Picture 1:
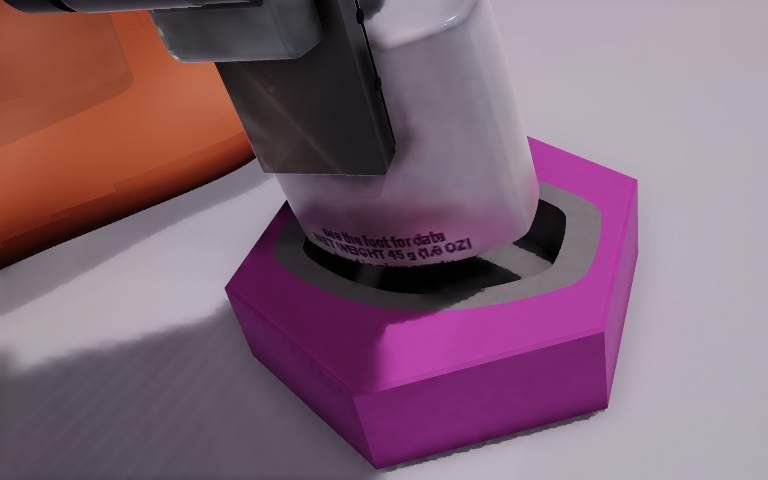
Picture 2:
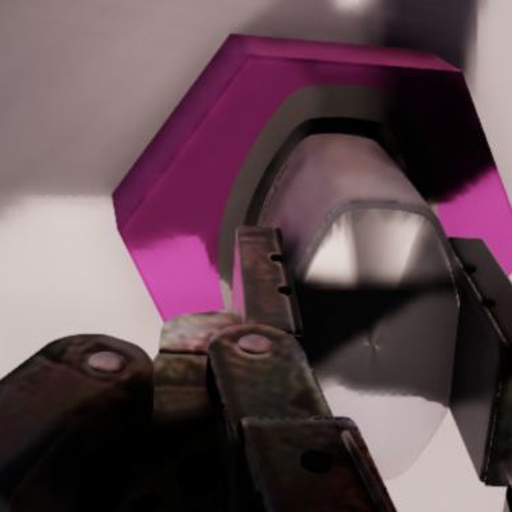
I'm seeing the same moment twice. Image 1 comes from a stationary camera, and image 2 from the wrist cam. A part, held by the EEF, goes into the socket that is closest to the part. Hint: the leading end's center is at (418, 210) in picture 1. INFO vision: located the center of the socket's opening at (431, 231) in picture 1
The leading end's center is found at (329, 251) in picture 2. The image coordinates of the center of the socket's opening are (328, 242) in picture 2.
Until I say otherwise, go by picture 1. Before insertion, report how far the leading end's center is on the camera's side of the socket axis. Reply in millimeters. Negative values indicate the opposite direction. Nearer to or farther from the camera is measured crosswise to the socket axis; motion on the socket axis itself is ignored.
+1.2
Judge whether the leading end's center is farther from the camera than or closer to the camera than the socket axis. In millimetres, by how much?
1.2 mm closer
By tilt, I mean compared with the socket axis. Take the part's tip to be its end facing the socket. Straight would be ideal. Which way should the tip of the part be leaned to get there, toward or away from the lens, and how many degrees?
Toward the lens, 5°
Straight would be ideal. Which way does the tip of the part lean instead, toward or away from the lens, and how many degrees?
Away from the lens, 5°
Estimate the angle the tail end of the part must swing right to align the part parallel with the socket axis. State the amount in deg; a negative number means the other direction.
+7
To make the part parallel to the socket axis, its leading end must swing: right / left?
Left
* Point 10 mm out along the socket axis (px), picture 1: (422, 190)
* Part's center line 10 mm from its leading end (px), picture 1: (403, 171)
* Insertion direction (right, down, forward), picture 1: [0.19, 0.77, 0.61]
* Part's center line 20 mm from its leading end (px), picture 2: (345, 287)
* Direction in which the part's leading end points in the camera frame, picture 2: [0.02, -0.18, 0.98]
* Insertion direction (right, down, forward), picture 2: [-0.10, -0.27, 0.96]
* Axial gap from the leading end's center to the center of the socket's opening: 6.6 mm
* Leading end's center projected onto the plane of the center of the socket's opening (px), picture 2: (321, 237)
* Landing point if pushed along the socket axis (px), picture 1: (423, 236)
